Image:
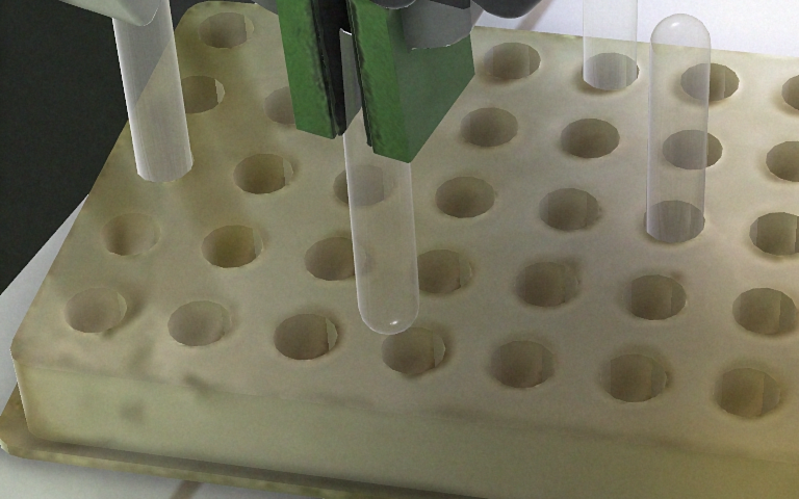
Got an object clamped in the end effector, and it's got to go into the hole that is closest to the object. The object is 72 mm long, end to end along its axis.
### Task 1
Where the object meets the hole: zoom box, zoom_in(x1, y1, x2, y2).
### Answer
zoom_in(210, 80, 540, 410)
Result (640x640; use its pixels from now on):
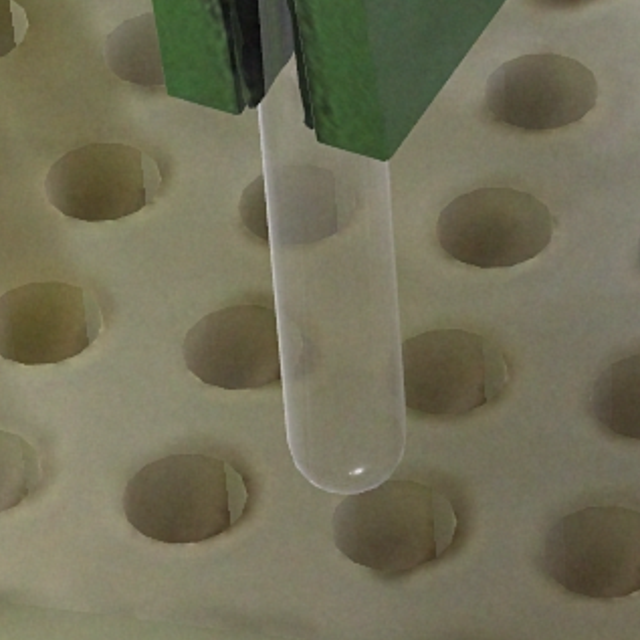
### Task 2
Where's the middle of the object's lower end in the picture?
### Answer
[350, 478]
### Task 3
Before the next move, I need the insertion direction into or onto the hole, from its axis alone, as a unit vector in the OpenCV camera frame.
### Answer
[0.05, 0.72, 0.70]
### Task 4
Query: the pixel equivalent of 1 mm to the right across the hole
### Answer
10.3
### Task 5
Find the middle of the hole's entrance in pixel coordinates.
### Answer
[393, 524]
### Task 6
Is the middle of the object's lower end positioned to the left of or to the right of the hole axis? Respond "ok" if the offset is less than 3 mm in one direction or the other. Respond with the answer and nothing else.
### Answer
Left
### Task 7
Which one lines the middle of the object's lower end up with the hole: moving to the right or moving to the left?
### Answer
Right
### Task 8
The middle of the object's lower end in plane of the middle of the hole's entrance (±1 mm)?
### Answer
No
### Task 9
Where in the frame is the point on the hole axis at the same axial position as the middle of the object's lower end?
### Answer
[388, 451]
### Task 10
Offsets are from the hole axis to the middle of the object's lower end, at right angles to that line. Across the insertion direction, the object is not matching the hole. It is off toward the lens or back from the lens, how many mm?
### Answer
Toward the lens, 3 mm.
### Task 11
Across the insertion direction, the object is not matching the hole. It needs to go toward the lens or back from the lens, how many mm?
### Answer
Back from the lens, 3 mm.
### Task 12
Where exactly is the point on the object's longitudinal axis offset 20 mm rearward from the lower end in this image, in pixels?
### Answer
[338, 323]
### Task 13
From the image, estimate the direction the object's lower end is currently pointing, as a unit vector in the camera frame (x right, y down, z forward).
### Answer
[0.05, 0.74, 0.67]
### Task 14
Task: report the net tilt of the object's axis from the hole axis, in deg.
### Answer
2 degrees
